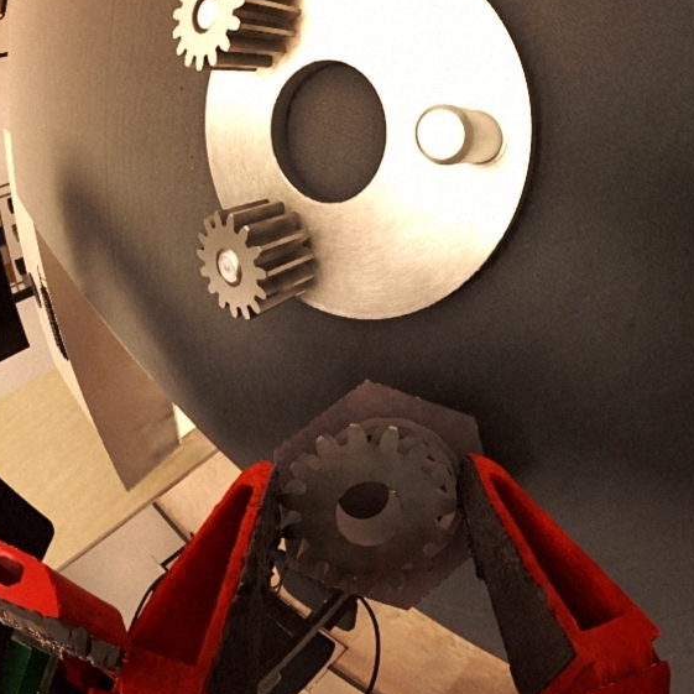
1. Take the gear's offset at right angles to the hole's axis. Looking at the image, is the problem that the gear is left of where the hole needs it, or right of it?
It's left of it.

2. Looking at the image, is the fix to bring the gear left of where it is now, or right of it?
The fix is to bring it right.

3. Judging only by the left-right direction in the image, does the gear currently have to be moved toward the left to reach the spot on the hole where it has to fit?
No

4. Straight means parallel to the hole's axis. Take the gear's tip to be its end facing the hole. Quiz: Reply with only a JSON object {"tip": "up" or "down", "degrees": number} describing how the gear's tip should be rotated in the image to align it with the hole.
{"tip": "down", "degrees": 13}

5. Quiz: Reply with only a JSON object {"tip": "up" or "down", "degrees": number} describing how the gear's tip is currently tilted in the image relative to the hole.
{"tip": "up", "degrees": 13}
